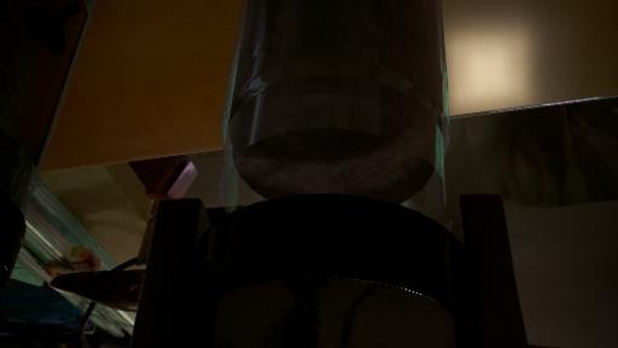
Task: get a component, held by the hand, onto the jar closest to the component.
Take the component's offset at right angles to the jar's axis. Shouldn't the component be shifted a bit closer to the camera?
Yes

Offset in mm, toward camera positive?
-2.1 mm
